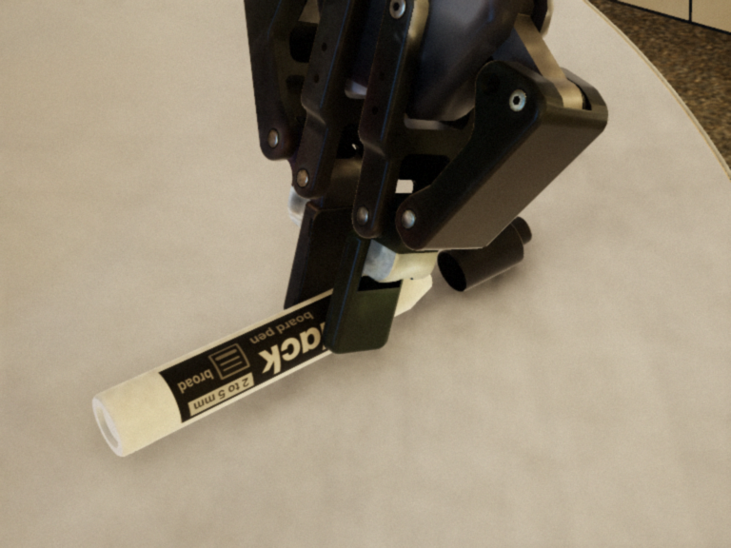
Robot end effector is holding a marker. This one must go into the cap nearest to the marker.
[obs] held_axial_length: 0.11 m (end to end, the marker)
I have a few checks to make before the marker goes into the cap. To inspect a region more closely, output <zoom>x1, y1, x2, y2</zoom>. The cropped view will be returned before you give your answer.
<zoom>400, 220, 500, 320</zoom>
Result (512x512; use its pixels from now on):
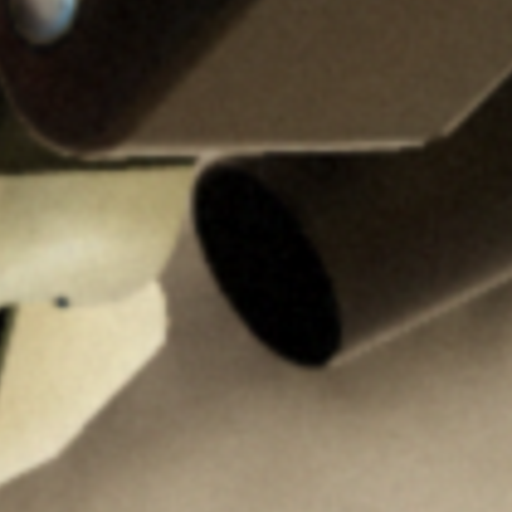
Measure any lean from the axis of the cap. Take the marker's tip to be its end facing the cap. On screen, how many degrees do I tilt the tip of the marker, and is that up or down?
5°, up
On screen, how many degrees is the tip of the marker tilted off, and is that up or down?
5°, down
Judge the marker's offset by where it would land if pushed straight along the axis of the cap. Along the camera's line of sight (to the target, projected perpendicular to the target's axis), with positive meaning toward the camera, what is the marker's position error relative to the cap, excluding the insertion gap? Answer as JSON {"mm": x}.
{"mm": 2.7}
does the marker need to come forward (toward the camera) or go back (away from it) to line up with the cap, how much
back, 2.7 mm
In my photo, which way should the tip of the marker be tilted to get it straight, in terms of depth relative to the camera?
Toward the camera
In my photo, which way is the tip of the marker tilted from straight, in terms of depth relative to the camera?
Away from the camera
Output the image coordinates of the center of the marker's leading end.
(125, 291)
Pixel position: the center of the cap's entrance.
(269, 263)
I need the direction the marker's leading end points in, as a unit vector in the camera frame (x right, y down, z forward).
[0.80, -0.37, 0.47]
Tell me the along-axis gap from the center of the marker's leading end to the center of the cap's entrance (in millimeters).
10.8
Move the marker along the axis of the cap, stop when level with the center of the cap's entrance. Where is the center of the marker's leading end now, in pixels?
(260, 210)
